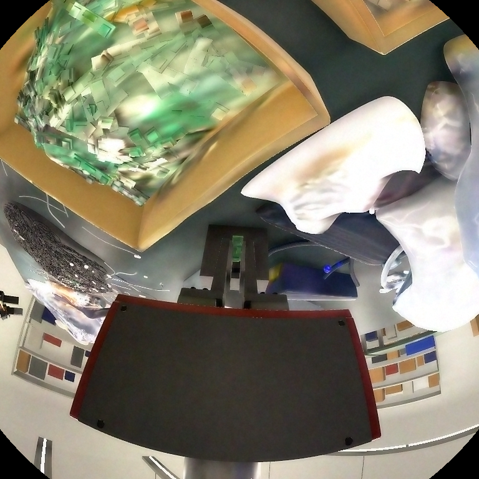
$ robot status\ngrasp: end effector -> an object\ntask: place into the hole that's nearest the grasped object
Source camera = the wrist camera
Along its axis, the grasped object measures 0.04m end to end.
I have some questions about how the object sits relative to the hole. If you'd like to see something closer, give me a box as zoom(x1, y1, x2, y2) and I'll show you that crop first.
zoom(180, 210, 280, 310)
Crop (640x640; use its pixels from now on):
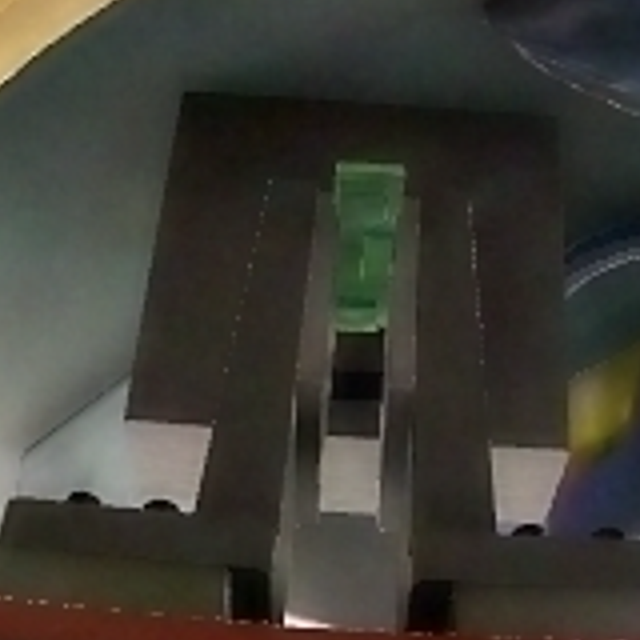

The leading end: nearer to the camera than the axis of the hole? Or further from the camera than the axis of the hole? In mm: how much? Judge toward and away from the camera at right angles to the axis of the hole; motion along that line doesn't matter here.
Further, 1.7 mm

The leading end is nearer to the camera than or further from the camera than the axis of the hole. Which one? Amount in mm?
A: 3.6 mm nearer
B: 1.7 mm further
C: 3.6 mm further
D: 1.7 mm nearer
B

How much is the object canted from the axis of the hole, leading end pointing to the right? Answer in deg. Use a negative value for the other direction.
0

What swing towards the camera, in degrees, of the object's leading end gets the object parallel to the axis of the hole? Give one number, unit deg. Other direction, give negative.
3

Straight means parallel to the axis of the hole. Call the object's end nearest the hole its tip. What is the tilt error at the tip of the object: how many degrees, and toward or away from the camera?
3° away from the camera

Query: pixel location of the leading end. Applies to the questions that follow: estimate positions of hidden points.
(360, 326)

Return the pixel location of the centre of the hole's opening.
(357, 385)

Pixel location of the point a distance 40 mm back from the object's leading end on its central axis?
(370, 173)

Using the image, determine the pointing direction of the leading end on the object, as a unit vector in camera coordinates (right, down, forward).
[-0.04, 0.57, 0.82]

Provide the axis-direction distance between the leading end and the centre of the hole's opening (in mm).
15.3 mm

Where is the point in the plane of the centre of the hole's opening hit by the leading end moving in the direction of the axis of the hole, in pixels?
(357, 376)

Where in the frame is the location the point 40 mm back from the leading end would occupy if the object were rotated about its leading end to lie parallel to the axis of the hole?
(372, 159)
